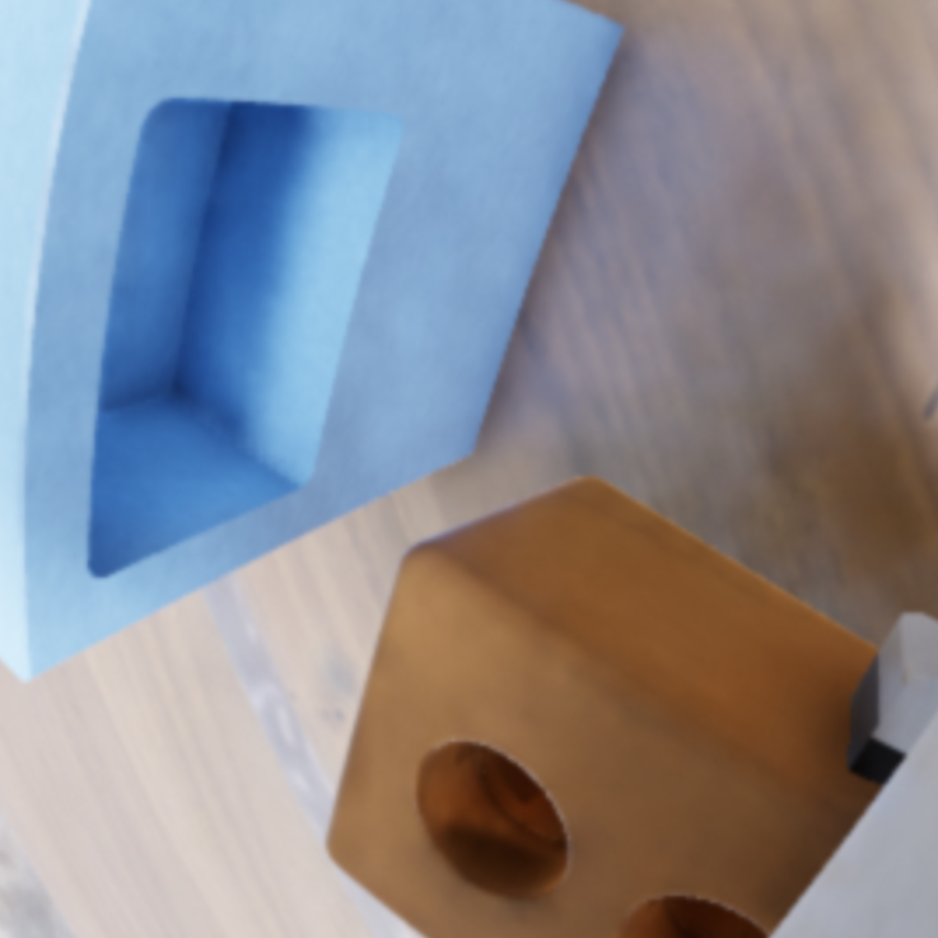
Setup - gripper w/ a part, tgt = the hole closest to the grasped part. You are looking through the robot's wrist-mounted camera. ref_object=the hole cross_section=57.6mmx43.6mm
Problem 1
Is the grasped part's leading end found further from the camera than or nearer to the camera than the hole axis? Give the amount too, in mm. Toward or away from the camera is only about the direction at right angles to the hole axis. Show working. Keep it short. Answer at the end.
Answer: Leading end at [444, 659], hole at [241, 334]
Gap along the axis ≈ 35.3 mm
Pushed straight in, it lands at [256, 534]
Its miss has a component of 117.9 px further from the camera
Scale that way ≈ 4.16 px/mm
Offset = 117.9 / 4.16 = 28.3 mm
=> Further, 28.3 mm

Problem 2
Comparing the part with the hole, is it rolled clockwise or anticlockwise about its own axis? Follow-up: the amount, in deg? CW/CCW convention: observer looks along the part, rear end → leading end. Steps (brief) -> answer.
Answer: Across its leading end, its midline runs from [401, 787] to [502, 497]
Matched to the hole, that would run from [405, 784] to [498, 499]
So it's rolled about 2° clockwise
=> Clockwise, 2°

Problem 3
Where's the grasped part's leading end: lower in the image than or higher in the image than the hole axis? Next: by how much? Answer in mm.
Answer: Lower, 21.3 mm

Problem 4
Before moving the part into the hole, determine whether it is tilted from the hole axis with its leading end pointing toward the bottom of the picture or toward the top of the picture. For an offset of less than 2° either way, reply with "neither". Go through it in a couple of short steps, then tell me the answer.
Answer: Leading end at [444, 659]
50 mm back along its center line: [759, 875]
If it were straight, that would be at [773, 850]
The difference has a component of 26.8 px toward the bottom of the picture
At about 7.78 px/mm, that's 26.8 / 7.78 = 3.4 mm
Its rear end leans asin(3.4 / 50) = 4° that way, so its leading end points toward the top of the picture
=> Up

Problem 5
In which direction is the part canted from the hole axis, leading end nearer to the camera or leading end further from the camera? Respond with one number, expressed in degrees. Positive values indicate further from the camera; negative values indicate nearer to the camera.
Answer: 3

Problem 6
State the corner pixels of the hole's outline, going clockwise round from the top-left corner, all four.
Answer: [148, 97], [409, 114], [310, 484], [87, 586]

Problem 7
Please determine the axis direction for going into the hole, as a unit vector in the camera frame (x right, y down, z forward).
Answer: [-0.87, -0.46, 0.15]

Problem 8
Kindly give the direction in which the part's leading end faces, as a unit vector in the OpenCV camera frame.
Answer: [-0.83, -0.51, 0.22]

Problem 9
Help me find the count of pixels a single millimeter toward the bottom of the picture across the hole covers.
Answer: 8.2
